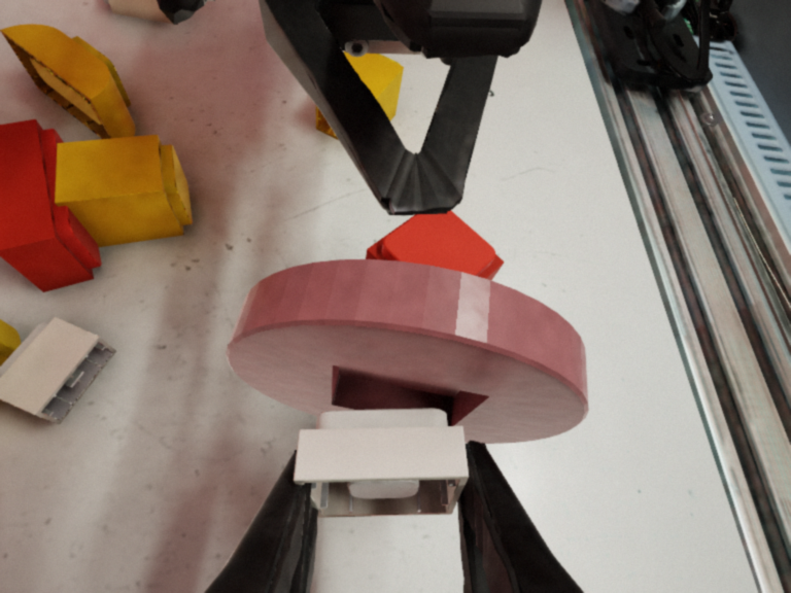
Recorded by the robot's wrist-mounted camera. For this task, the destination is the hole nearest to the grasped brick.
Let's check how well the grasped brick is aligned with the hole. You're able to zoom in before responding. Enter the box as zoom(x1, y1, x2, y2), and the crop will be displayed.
zoom(220, 253, 560, 593)
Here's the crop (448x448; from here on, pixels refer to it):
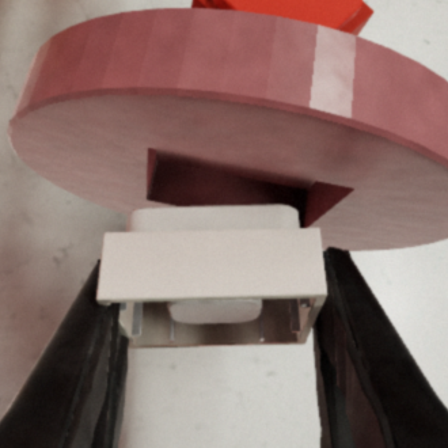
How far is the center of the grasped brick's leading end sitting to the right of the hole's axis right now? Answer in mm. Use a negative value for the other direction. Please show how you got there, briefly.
Leading end at [214, 236], hole at [237, 195]
Gap along the axis ≈ 7.7 mm
Pushed straight in, it lands at [222, 192]
Its miss has a component of 15.3 px to the left
Scale that way ≈ 5.59 px/mm
Offset = 15.3 / 5.59 = 2.7 mm
=> -2.7
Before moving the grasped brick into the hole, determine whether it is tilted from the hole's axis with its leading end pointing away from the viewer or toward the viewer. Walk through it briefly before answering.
If it were straight, the grasped brick would be seen about 79° from end-on
It's seen about 70° from end-on
Its back end leans 79 - 70 = 9° toward the viewer, so its leading end points away from the viewer
=> Away
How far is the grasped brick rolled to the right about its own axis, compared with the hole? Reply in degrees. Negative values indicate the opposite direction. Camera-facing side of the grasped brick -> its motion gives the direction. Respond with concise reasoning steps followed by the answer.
Across its leading end, its midline runs from [136, 238] to [293, 234]
Matched to the hole, that would run from [135, 233] to [291, 238]
So it's rolled about 9° to the left
=> -9
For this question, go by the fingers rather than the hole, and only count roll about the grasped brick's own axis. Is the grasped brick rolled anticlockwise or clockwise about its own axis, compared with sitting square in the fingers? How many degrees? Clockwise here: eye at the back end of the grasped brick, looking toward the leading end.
2 degrees anticlockwise
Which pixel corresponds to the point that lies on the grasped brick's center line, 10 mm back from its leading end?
[215, 296]
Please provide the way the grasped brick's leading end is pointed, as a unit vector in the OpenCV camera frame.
[-0.02, -0.79, 0.61]
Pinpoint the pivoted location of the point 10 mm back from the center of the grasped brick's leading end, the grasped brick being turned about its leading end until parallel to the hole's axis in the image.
[204, 297]
